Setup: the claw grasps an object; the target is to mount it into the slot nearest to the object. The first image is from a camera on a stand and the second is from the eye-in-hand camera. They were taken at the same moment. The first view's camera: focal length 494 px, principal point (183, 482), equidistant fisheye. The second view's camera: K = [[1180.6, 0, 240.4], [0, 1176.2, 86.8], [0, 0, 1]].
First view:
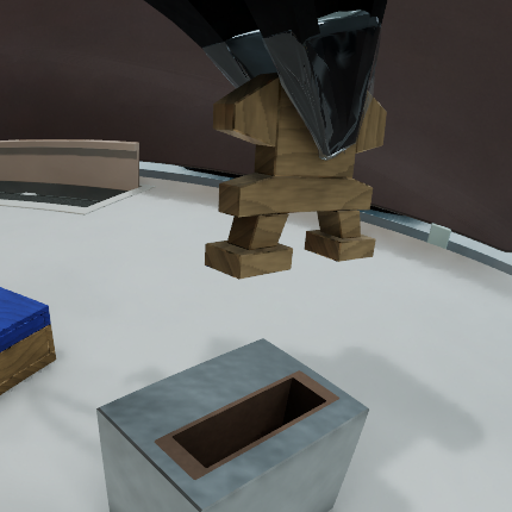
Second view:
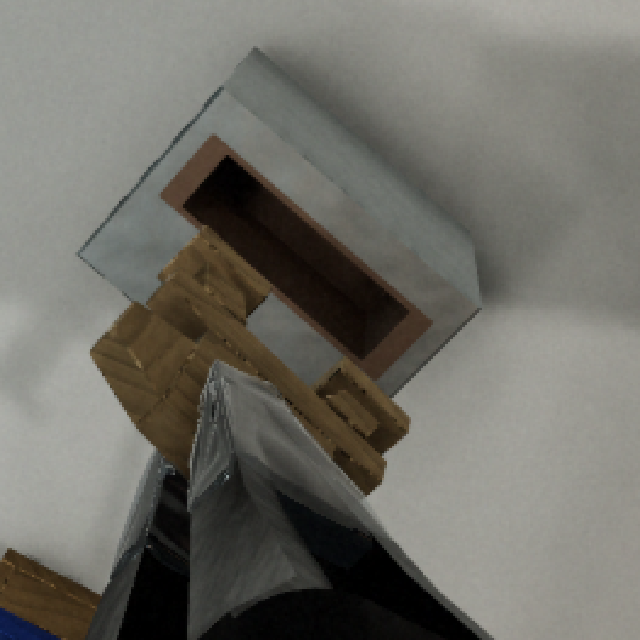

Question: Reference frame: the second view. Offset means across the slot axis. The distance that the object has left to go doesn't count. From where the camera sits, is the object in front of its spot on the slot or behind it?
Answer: in front
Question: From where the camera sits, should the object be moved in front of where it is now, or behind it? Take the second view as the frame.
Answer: behind
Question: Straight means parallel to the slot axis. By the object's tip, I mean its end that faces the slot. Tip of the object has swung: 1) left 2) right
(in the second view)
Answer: 2
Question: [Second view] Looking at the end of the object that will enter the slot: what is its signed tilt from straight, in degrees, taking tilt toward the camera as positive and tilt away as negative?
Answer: 3°
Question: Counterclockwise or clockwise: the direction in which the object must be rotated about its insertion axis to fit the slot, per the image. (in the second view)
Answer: counterclockwise
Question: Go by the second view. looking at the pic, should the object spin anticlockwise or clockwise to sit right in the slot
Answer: anticlockwise
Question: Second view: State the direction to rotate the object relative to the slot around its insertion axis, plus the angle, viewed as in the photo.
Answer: counterclockwise, 2°
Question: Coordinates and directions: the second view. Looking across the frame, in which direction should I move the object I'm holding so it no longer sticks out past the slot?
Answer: To the left.
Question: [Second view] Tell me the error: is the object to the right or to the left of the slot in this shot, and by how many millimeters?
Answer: To the right, 2.6 millimeters
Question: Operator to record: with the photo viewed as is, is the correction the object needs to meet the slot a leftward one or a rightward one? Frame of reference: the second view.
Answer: Leftward
